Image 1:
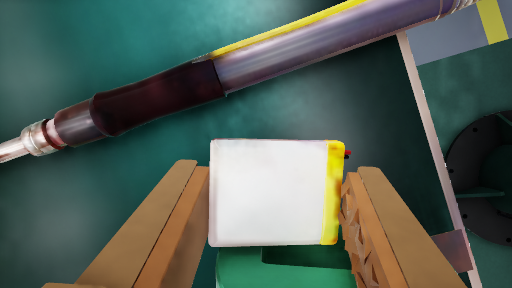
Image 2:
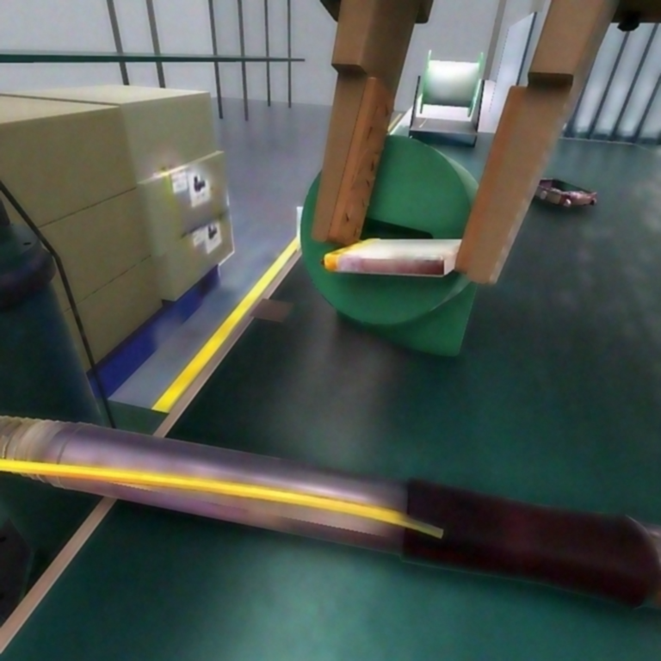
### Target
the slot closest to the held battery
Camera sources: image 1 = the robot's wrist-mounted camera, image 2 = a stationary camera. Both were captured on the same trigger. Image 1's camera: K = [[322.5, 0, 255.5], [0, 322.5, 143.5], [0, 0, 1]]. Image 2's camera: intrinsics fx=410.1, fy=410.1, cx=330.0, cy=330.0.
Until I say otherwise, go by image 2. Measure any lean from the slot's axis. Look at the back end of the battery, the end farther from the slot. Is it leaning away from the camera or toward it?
Away

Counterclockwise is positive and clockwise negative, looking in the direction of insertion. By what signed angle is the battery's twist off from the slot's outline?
+13°

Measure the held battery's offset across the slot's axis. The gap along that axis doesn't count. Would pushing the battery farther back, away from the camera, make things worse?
No

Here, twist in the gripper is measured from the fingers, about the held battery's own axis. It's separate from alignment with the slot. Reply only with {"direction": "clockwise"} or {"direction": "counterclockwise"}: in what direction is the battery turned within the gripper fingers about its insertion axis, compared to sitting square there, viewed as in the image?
{"direction": "counterclockwise"}

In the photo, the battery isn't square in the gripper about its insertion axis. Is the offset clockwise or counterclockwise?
Counterclockwise

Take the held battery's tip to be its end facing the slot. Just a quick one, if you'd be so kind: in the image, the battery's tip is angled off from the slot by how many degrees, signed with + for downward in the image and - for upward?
-12°

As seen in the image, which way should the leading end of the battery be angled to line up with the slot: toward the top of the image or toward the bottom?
bottom

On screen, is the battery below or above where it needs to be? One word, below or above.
below

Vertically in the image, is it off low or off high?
Low

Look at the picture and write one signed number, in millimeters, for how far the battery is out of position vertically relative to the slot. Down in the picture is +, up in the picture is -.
+3 mm
